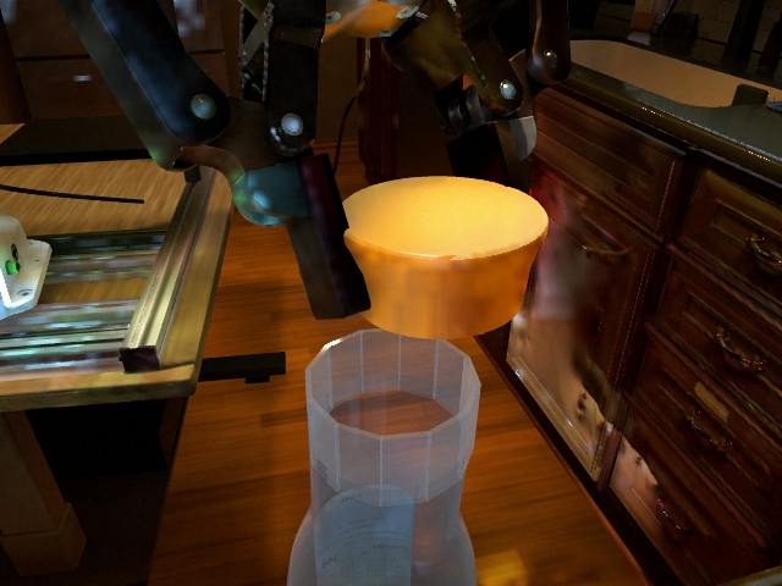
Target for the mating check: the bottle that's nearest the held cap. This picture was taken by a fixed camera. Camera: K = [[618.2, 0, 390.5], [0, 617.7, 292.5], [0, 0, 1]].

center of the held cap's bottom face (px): (436, 293)
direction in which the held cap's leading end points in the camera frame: [0.02, 0.87, 0.49]
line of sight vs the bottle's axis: 51°
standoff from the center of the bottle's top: 6 mm
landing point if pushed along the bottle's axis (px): (435, 312)

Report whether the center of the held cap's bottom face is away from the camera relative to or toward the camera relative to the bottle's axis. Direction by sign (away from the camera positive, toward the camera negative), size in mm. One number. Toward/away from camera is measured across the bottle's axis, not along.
28

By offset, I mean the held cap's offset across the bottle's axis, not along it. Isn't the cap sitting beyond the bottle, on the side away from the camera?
Yes

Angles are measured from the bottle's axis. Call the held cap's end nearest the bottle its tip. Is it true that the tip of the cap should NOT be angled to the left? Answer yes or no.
no

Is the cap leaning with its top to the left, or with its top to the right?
Top to the left

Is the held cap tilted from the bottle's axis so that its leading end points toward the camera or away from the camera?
toward

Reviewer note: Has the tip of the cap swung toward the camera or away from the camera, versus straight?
The tip has swung 2° toward the camera.

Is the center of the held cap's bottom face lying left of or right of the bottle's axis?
right

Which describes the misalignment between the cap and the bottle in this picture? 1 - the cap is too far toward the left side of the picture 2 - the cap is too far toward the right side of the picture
2
